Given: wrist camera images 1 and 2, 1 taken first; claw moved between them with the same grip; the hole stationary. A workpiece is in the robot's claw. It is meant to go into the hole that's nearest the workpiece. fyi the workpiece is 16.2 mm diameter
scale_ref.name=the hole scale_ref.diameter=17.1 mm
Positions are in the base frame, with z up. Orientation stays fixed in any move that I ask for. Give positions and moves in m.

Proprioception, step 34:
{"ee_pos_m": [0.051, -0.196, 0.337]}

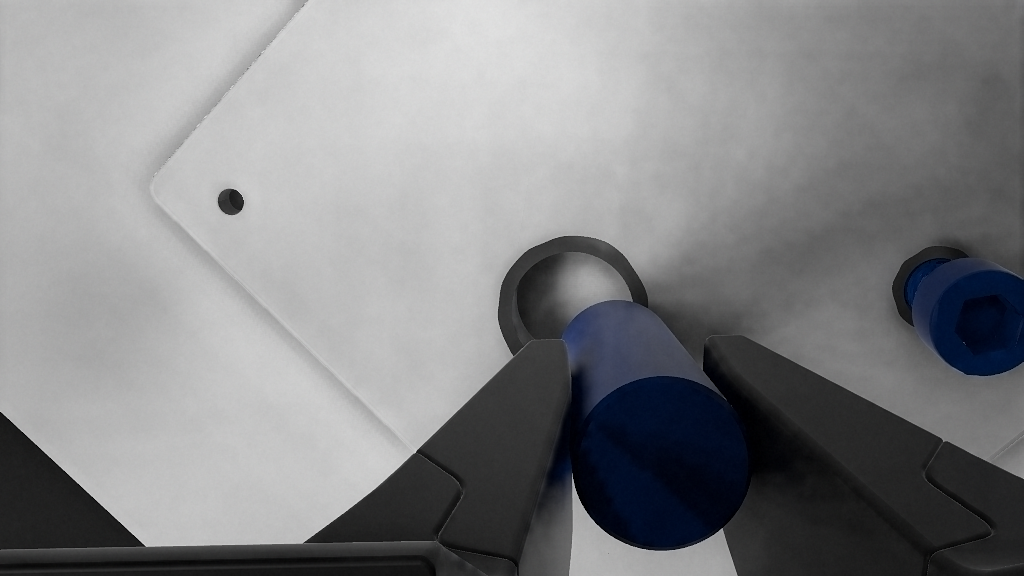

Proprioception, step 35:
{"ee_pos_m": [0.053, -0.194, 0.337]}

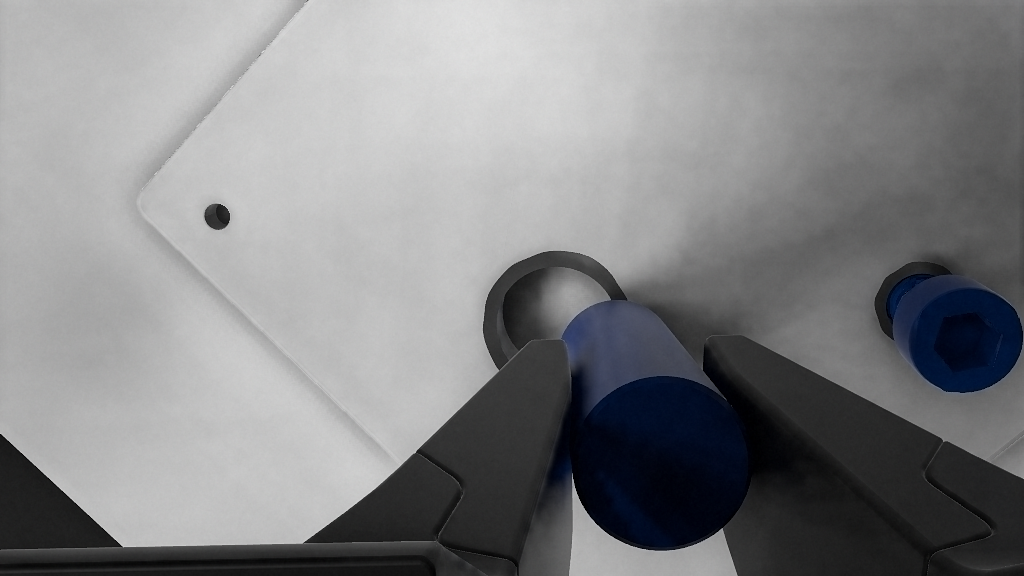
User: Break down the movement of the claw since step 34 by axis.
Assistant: [0.002, 0.002, 0.000]
